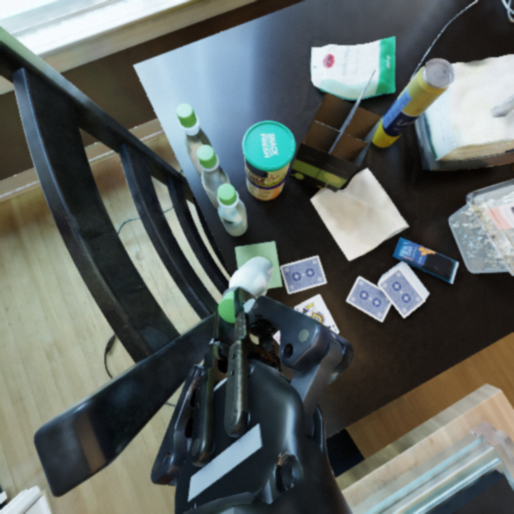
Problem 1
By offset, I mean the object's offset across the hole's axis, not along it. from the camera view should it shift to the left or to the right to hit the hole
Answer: to the right
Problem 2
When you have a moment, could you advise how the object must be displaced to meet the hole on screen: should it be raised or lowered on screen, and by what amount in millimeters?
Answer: Raised, 5.2 mm
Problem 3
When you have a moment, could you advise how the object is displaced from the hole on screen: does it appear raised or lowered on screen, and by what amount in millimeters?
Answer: Lowered, 5.2 mm
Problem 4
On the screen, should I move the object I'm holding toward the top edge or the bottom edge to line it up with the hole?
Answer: top
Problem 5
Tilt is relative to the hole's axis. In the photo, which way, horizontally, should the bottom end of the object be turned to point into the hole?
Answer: Left
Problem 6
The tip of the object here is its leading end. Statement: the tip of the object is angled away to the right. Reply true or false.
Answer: true
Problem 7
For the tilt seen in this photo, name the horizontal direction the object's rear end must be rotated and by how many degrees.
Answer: Right, 11°
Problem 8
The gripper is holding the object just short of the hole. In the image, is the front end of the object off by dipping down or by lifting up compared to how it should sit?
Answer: up
